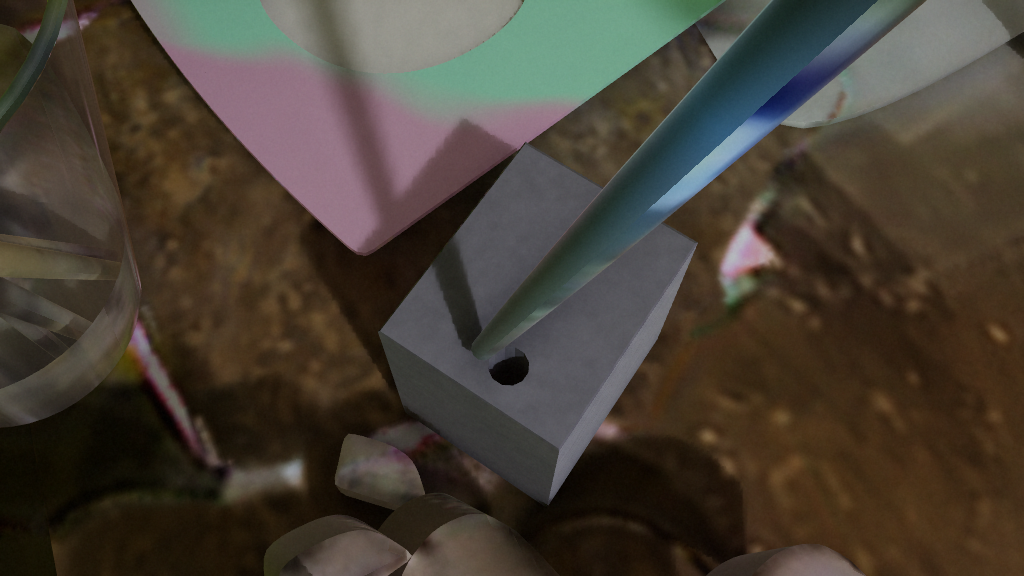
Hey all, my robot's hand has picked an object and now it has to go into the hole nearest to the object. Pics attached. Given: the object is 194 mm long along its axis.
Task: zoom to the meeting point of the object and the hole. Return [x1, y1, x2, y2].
[390, 260, 570, 440]
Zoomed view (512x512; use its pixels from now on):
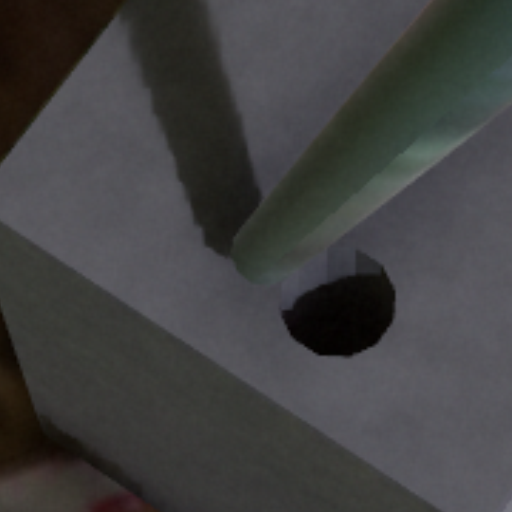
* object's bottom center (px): [263, 252]
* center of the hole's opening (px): [337, 301]
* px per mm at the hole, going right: 18.9
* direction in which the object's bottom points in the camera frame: [-0.29, 0.30, 0.91]
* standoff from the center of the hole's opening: 3.4 mm
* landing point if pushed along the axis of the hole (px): [264, 274]
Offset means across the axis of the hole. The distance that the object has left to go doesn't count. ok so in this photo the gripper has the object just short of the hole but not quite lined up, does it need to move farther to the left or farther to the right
farther to the right
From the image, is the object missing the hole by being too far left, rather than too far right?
Yes
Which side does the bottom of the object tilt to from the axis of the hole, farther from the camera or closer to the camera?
farther
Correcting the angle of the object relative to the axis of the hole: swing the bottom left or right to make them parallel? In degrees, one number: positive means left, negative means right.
-17
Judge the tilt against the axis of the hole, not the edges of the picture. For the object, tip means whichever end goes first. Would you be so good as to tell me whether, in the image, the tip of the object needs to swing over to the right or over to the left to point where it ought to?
It needs to swing 17° over to the right.
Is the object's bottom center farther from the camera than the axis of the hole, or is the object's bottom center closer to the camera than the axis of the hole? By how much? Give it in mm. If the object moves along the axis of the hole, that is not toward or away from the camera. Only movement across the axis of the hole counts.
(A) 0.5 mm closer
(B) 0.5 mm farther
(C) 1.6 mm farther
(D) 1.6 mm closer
C
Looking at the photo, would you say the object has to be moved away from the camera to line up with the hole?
No
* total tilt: 17°
